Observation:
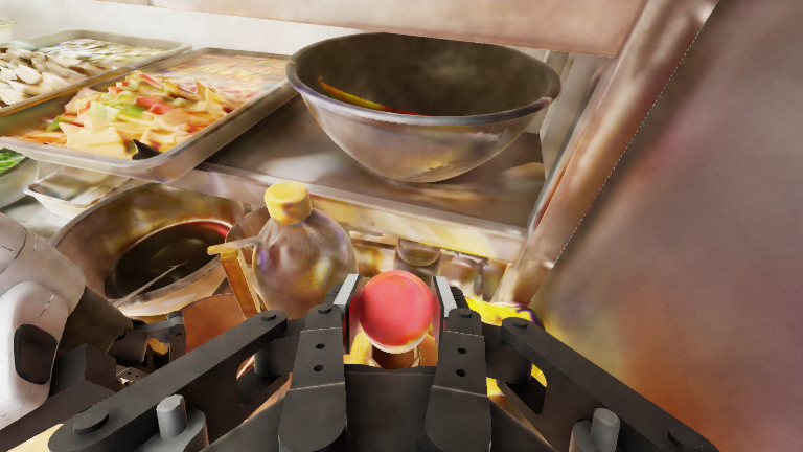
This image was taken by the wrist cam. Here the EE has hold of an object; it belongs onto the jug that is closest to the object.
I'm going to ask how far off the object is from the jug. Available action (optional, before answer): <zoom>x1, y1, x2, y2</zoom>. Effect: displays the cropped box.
<zoom>320, 280, 480, 440</zoom>
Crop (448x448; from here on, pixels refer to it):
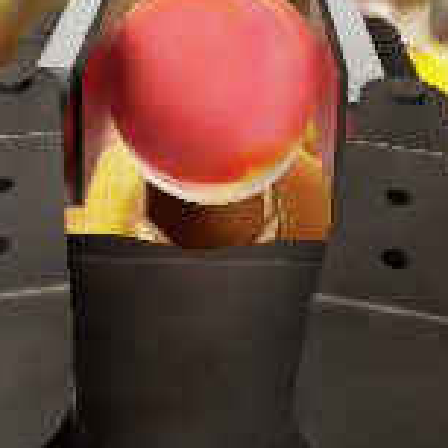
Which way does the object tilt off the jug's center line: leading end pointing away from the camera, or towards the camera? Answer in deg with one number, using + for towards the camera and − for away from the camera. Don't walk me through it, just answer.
-14.9
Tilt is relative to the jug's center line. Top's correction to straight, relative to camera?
14.9° away from the camera.
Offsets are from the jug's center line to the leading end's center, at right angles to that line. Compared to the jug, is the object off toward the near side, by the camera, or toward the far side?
Toward the far side, 5.3 mm.
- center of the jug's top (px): [208, 186]
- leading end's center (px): [212, 101]
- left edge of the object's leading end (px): [116, 97]
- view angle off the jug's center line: 23.8 degrees
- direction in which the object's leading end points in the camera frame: [-0.02, 0.51, 0.86]
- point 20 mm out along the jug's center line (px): [210, 139]
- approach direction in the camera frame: [-0.04, 0.72, 0.70]
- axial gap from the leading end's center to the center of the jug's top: 24.5 mm
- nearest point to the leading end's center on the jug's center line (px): [210, 127]
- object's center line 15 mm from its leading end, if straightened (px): [214, 57]
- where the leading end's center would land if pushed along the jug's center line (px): [210, 161]
